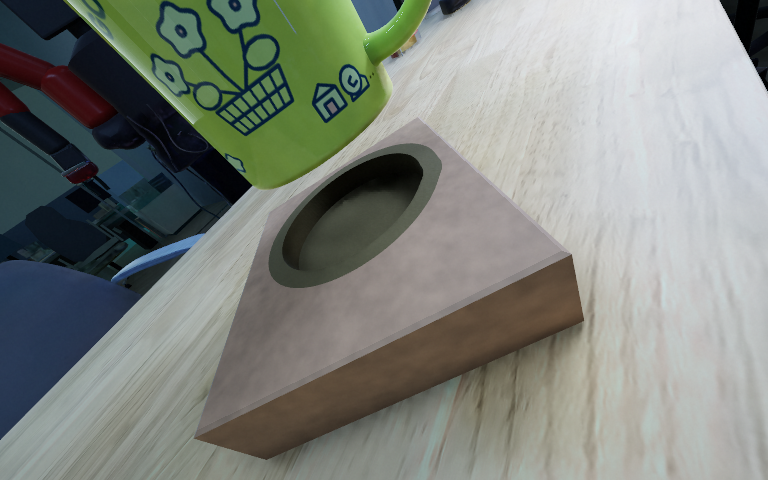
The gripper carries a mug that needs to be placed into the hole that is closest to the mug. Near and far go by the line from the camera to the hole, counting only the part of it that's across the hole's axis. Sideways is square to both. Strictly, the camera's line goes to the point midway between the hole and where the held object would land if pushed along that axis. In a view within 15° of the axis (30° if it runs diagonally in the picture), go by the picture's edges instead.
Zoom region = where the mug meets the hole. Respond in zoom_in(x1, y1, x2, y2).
zoom_in(160, 0, 600, 440)
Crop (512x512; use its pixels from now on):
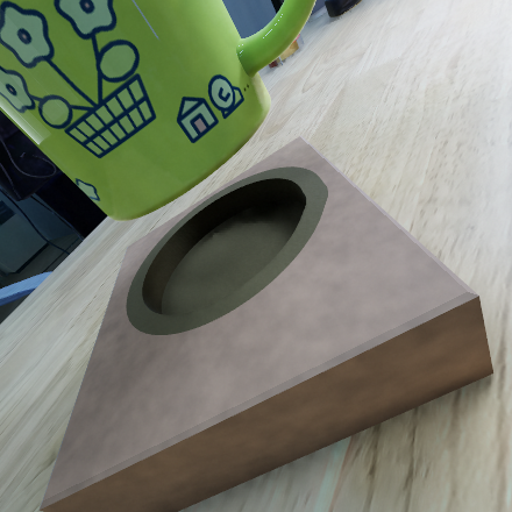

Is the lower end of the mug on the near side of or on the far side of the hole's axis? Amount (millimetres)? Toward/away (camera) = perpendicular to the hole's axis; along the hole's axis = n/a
8.9 mm to the far side

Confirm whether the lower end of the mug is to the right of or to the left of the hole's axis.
Right

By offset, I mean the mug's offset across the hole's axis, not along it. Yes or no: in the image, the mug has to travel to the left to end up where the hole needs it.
Yes

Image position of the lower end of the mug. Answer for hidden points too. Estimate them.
[189, 158]

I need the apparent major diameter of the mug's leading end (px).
194

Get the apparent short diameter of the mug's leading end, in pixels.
46

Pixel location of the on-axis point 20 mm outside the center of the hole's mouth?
[192, 204]

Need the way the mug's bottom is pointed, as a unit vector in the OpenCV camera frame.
[0.50, 0.65, 0.57]

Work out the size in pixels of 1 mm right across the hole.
2.1

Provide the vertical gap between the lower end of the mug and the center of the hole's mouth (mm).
33.9

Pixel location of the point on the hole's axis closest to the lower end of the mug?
[171, 178]

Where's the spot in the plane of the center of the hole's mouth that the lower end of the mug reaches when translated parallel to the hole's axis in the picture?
[232, 218]
